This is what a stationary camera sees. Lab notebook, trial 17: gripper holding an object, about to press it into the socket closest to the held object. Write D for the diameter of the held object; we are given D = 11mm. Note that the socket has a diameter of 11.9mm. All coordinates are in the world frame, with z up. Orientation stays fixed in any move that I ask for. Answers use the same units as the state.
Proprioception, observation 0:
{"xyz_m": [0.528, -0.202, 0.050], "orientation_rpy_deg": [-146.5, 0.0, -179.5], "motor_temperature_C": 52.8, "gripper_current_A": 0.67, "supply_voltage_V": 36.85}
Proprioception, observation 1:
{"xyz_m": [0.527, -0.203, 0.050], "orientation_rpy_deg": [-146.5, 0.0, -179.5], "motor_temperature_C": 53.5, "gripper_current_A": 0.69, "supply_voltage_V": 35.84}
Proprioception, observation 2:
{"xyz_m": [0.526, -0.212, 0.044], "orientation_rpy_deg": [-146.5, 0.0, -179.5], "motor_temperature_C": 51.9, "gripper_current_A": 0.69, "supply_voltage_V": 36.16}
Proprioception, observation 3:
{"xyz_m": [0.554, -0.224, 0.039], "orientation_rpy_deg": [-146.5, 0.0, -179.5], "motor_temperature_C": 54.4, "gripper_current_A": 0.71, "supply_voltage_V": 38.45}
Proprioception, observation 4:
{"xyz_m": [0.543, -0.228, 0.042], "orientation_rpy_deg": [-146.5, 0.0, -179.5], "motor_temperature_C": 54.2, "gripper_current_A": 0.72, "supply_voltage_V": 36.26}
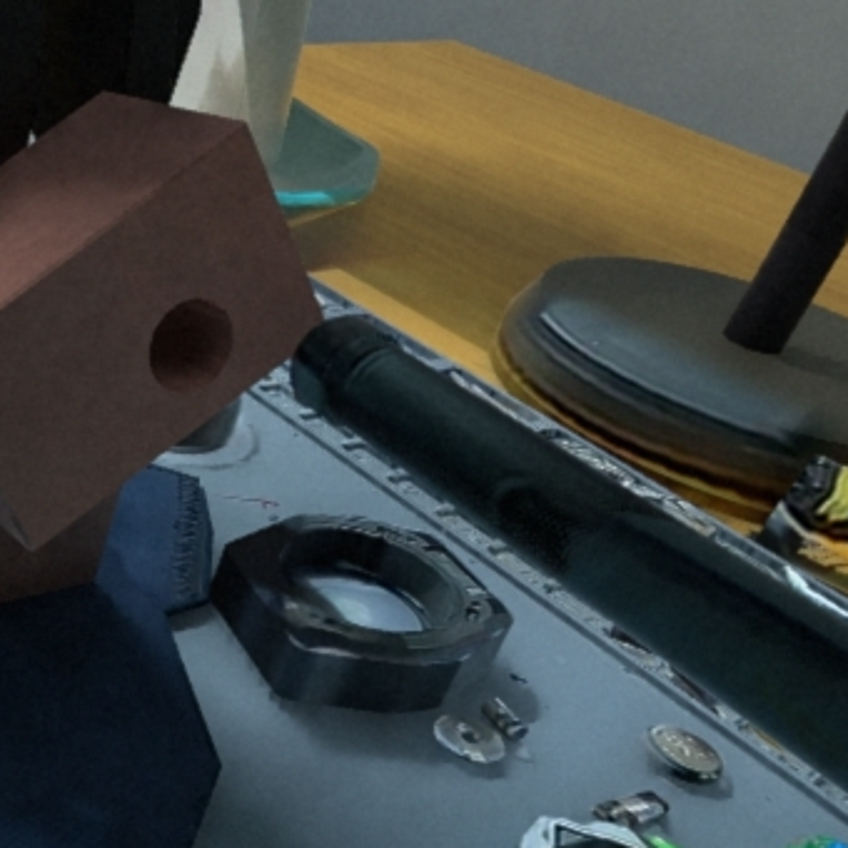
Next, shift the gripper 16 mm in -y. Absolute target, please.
[0.543, -0.244, 0.042]
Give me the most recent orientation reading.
[-146.5, 0.0, -179.5]
